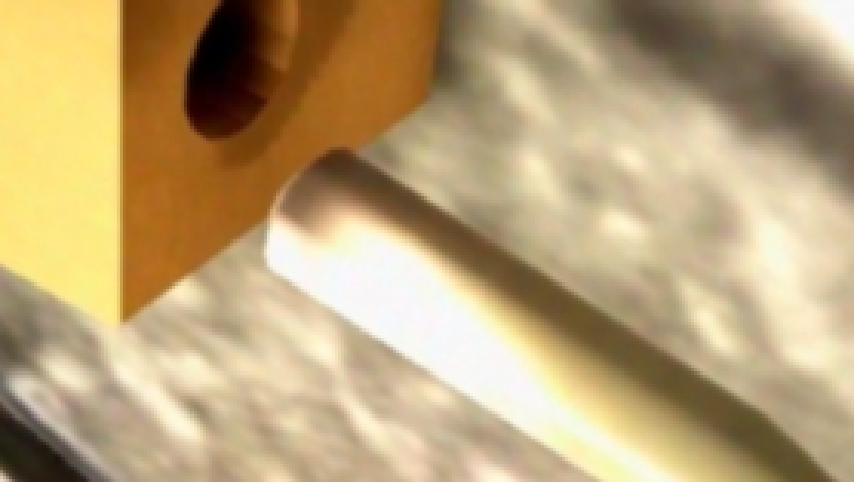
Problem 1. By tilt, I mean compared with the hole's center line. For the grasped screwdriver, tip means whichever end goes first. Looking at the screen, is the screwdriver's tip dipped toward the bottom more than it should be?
No

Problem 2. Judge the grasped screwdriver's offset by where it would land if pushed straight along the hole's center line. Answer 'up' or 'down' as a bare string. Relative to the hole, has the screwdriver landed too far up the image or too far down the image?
down

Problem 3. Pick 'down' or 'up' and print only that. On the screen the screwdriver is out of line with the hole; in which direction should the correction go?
up

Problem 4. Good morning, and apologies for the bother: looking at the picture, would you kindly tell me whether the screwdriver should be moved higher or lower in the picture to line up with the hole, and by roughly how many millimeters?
Higher, by 9.5 mm

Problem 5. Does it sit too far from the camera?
Yes.

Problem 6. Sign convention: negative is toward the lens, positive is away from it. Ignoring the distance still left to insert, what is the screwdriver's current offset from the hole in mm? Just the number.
5.3
